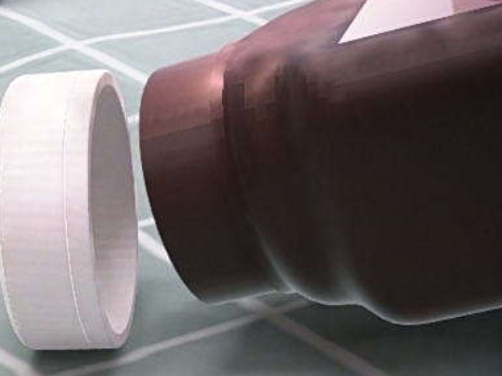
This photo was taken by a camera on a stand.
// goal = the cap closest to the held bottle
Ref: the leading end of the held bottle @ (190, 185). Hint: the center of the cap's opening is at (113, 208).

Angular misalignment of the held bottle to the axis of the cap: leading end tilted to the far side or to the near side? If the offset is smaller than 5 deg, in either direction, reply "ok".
far side
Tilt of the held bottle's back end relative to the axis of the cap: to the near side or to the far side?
near side
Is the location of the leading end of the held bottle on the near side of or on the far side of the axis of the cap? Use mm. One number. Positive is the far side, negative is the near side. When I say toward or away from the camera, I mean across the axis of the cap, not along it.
-0.7
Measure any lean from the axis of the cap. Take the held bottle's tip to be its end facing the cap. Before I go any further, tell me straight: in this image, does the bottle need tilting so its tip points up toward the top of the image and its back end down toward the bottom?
Yes
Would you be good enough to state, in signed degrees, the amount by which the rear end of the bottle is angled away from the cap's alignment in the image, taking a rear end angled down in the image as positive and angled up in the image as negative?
-10°
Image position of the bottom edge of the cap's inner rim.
(118, 334)
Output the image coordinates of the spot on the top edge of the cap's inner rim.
(108, 82)
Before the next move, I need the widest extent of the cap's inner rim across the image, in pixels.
251 px
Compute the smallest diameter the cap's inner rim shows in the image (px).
45 px
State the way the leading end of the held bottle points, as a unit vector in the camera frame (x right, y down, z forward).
[-0.88, 0.22, 0.42]
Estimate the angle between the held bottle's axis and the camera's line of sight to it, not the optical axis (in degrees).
69 deg
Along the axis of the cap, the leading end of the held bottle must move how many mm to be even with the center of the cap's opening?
11.6 mm
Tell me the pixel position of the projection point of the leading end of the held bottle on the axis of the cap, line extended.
(192, 205)
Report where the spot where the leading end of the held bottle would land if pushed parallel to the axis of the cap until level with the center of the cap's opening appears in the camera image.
(112, 188)
